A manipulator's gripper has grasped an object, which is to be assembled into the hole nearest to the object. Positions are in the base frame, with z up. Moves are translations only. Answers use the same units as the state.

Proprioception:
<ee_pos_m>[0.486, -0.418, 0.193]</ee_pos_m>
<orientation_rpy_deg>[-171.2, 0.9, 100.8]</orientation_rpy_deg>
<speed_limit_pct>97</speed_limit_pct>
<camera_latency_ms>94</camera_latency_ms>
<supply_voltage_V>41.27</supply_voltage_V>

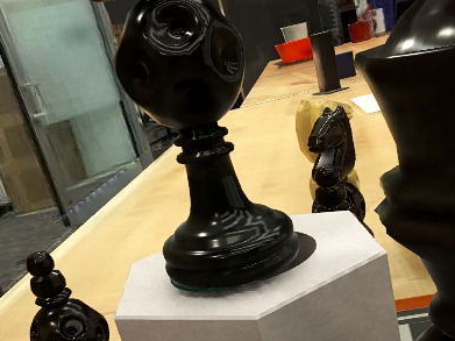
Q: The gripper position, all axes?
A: [0.486, -0.418, 0.193]
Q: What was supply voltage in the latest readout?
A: 41.27 V
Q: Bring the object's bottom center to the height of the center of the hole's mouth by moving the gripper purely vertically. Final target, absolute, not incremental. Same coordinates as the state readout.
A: [0.486, -0.418, 0.191]
